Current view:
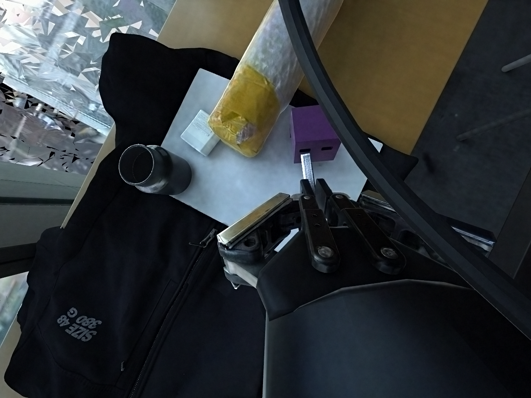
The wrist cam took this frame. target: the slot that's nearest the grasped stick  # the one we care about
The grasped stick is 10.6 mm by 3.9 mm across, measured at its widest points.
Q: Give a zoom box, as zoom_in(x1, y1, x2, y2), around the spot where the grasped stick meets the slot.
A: zoom_in(240, 130, 340, 230)
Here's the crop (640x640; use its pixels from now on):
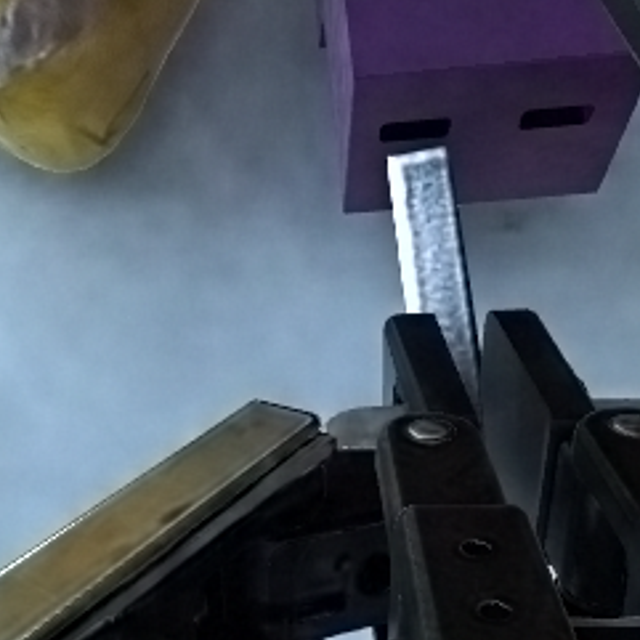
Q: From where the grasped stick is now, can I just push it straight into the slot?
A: No. Twist the grasped stick 11° clockwise, as seen from its tail end. Then slide it straight in.
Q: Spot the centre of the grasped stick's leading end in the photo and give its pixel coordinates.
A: (417, 154)
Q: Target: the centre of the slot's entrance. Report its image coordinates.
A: (414, 130)
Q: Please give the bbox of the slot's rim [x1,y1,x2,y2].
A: [378, 117, 452, 143]
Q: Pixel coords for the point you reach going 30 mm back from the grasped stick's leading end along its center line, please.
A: (438, 306)
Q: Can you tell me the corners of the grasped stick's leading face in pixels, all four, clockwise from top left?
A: (385, 153), (448, 141), (449, 154), (387, 166)
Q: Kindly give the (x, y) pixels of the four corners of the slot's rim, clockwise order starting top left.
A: (380, 123), (452, 117), (448, 136), (378, 143)
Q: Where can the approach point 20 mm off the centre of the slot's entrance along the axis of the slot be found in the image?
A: (428, 228)
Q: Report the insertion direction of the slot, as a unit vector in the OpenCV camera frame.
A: [-0.03, -0.93, 0.37]
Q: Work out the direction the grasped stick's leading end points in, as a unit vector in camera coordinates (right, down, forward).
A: [-0.02, -0.92, 0.38]
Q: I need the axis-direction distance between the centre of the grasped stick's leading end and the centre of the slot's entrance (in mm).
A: 5 mm
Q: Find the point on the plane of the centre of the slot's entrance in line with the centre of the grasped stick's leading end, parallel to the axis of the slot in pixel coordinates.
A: (414, 130)
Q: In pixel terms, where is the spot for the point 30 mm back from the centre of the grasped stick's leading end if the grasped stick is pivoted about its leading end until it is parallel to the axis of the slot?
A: (438, 307)
